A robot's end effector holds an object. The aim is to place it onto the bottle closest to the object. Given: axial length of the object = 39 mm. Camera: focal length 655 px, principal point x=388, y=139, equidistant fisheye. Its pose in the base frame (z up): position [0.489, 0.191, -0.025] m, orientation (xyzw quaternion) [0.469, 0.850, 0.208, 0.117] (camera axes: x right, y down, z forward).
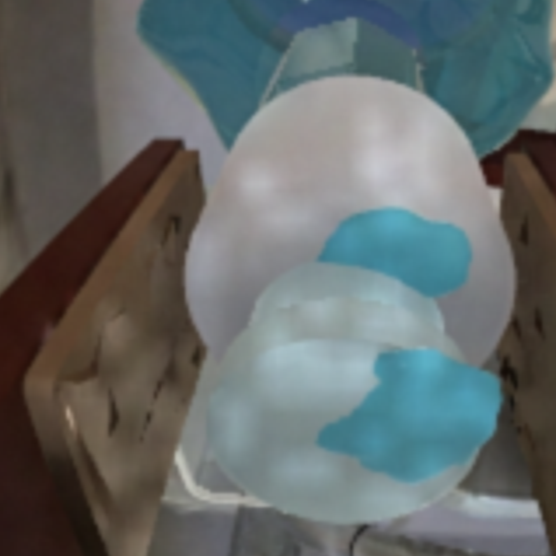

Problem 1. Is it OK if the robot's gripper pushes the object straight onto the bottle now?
No. Swing the object's back end 7 deg away from the camera, pivoting on its leading end. Shift the object 2.4 mm left. Then guide it straight on.
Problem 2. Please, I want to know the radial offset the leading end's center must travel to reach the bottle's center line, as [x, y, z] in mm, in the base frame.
[1.0, -2.2, 0.0]
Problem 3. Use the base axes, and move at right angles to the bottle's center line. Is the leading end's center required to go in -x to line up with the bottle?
No
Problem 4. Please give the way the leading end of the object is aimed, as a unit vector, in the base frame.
[0.12, 0.03, -0.99]
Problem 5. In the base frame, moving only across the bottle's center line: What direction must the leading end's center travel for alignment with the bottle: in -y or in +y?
-y
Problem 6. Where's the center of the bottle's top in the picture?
x=339, y=152
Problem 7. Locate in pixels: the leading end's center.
x=352, y=202
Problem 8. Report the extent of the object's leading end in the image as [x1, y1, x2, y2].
[223, 75, 481, 309]
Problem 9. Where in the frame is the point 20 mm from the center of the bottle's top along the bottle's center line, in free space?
x=326, y=241
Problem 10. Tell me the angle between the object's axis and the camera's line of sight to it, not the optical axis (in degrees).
26
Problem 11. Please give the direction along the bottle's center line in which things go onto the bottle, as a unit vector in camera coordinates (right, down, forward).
[0.00, -0.46, 0.89]
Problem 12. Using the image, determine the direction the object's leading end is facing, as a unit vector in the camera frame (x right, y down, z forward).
[-0.03, -0.36, 0.93]
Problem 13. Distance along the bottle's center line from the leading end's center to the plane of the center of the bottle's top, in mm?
11.9 mm
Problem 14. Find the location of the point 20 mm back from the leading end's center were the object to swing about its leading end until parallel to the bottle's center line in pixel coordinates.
x=341, y=319
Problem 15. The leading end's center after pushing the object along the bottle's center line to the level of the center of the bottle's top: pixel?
x=357, y=154
